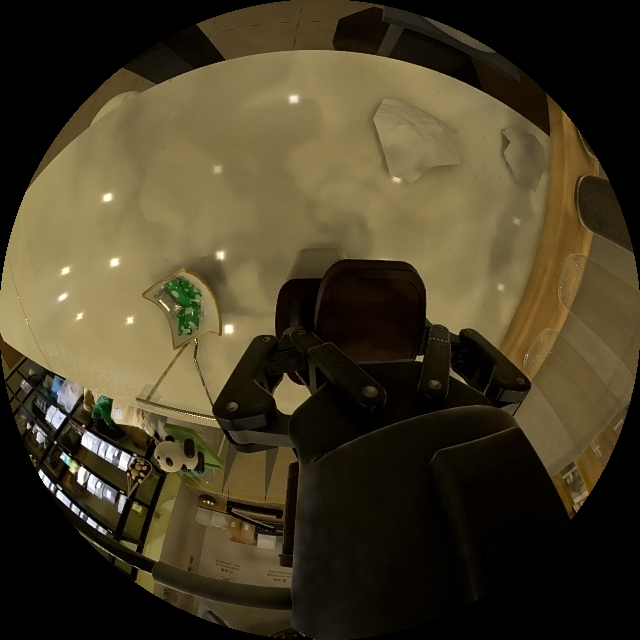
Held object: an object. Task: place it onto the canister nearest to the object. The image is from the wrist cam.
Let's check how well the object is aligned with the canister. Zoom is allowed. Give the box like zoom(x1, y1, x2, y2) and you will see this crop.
zoom(230, 200, 500, 470)
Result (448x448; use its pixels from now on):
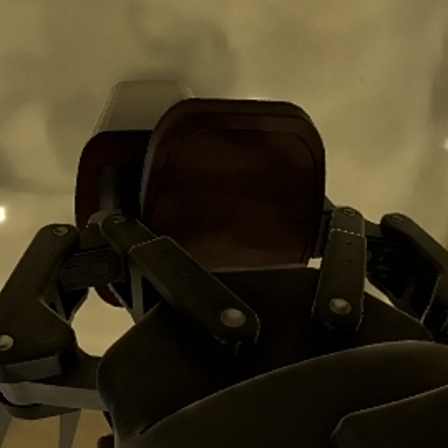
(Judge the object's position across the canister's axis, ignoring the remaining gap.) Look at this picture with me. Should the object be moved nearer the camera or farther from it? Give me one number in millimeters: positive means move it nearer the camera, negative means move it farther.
-5.6 mm
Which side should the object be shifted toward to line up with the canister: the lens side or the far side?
the far side
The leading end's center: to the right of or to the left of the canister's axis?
right
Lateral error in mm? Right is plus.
32.2 mm
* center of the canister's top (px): [151, 233]
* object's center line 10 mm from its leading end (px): [233, 235]
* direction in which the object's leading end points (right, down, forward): [0.01, -0.49, 0.87]
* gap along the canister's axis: 8.9 mm
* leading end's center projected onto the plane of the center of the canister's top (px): [225, 209]
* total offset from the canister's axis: 32.6 mm
